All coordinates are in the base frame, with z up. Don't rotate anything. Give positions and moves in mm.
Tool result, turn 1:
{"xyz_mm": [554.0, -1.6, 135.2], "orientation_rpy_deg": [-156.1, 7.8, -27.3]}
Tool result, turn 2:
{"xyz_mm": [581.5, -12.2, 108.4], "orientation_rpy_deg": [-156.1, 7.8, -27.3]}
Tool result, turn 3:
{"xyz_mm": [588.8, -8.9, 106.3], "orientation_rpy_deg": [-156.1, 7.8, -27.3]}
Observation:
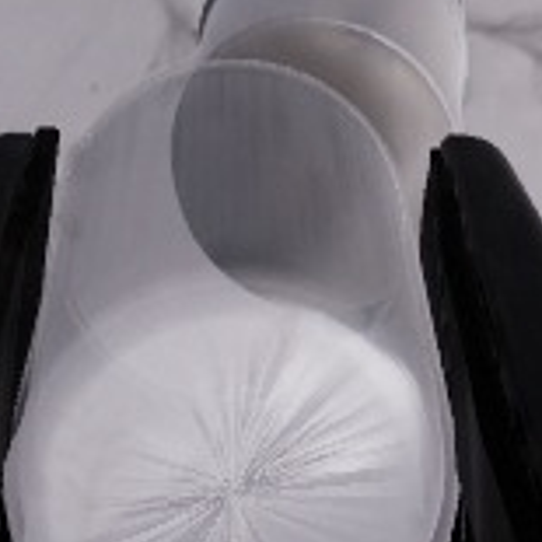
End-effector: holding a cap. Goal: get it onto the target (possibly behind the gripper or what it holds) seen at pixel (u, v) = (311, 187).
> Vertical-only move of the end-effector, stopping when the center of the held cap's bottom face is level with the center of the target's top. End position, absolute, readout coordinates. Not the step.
[588.8, -8.9, 99.6]
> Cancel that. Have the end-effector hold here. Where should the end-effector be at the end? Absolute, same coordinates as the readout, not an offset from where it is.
[588.8, -8.9, 106.3]
